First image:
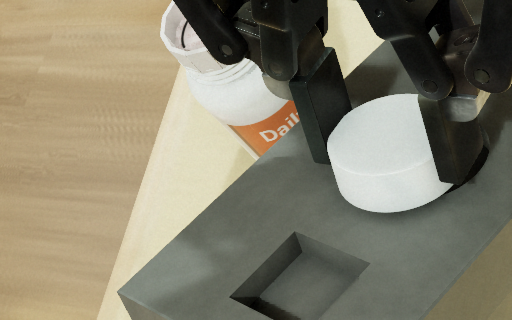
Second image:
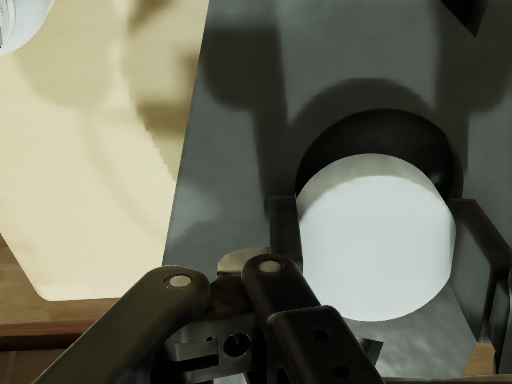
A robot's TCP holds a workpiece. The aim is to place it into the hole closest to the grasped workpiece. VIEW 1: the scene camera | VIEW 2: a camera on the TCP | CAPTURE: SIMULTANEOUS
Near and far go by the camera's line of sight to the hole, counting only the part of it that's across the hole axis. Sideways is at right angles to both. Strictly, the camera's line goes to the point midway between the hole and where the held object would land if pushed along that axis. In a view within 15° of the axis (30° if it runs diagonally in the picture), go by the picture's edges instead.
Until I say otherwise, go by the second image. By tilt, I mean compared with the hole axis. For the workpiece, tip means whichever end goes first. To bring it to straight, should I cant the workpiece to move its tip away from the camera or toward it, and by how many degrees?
Tip toward the camera, 2°
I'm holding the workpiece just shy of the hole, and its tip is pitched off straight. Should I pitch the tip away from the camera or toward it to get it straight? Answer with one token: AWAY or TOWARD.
TOWARD
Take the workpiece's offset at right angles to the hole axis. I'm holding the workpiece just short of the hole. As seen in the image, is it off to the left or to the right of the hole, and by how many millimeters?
To the left, 6.7 mm
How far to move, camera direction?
8.7 mm toward the camera.
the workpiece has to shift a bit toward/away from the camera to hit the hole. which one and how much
toward, 8.7 mm
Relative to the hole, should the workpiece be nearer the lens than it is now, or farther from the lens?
Nearer
